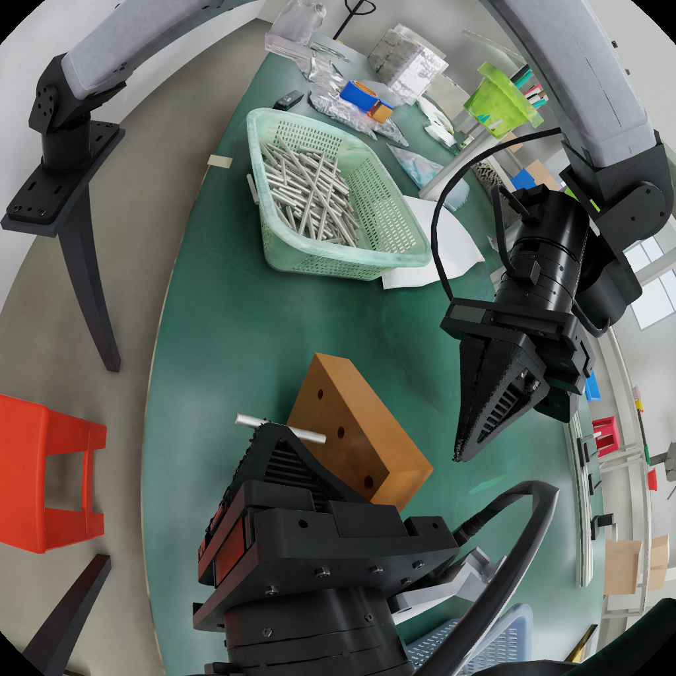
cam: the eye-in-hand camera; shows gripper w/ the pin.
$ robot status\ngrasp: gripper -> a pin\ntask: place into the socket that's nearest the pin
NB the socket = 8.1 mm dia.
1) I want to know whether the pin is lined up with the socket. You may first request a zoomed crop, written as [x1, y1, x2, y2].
[260, 390, 360, 490]
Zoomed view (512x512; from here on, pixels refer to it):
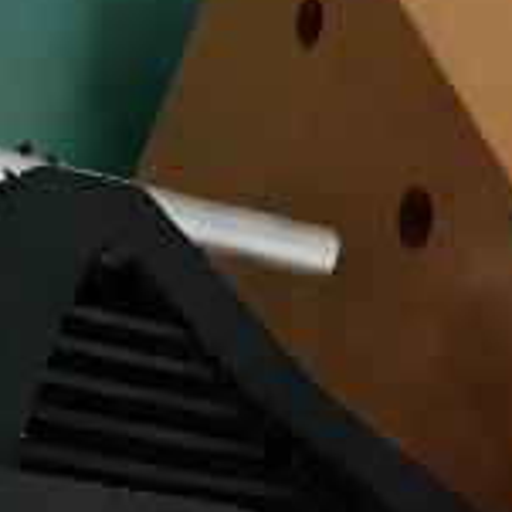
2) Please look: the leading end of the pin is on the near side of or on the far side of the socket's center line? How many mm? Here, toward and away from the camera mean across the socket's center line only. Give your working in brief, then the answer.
Leading end at (328, 254), socket at (414, 217)
Gap along the axis ≈ 8.9 mm
Pushed straight in, it lands at (394, 257)
Its miss has a component of 18.1 px to the far side
Scale that way ≈ 4.31 px/mm
Offset = 18.1 / 4.31 = 4.2 mm
Answer: 4.2 mm to the far side
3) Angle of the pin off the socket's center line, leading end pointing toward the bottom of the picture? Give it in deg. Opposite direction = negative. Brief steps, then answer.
Leading end at (328, 254)
10 mm back along its center line: (253, 237)
If it were straight, that would be at (251, 249)
The difference has a component of 11.3 px toward the top of the picture
At about 8.61 px/mm, that's 11.3 / 8.61 = 1.3 mm
Its tail end leans asin(1.3 / 10) = 7° that way, so its leading end points toward the bottom of the picture
Answer: 7
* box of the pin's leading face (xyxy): [315, 229, 342, 279]
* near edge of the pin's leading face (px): (341, 255)
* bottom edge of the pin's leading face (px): (324, 279)
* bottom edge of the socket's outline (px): (412, 251)
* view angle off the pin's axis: 61°
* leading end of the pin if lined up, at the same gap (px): (348, 213)
